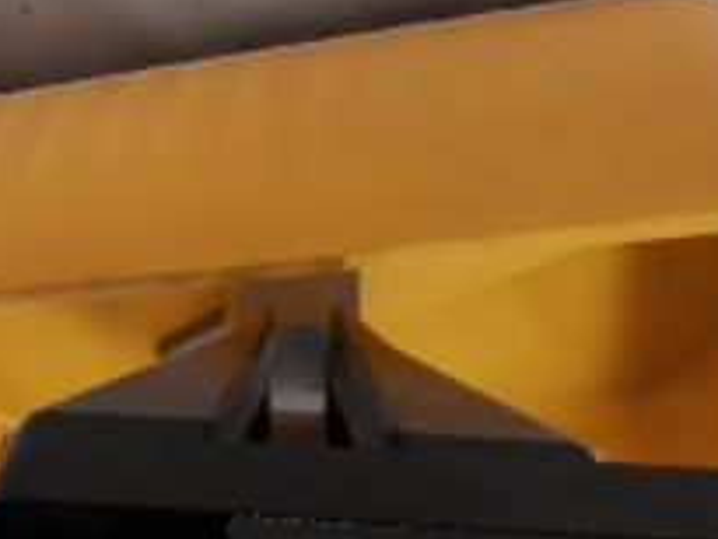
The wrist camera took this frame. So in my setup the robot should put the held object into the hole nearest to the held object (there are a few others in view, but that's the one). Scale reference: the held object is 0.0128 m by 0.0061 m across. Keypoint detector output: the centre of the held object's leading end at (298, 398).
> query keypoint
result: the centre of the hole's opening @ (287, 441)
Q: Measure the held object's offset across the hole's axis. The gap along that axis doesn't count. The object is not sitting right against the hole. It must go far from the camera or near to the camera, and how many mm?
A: Far from the camera, by 3 mm.
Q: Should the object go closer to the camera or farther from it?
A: Farther
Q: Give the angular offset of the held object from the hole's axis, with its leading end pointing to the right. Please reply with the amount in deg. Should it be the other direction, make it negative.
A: -1
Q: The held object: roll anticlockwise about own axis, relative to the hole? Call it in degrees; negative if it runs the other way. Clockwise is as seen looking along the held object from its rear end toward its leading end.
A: 1
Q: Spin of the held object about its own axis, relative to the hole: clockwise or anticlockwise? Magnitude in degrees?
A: 1 deg anticlockwise
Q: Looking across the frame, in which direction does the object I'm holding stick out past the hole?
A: To the right.
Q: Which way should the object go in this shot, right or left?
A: It should go left.
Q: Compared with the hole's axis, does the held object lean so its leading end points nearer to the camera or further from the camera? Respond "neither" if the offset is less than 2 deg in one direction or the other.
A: neither
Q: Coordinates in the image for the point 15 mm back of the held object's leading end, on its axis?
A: (301, 352)
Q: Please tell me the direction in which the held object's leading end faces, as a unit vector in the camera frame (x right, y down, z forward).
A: [0.05, 0.58, 0.82]
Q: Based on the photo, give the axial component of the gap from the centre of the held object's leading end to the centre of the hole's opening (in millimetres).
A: 22
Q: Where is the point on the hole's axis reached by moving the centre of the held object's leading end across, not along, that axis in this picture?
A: (287, 385)
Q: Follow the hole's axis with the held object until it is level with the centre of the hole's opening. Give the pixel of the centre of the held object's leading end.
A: (297, 453)
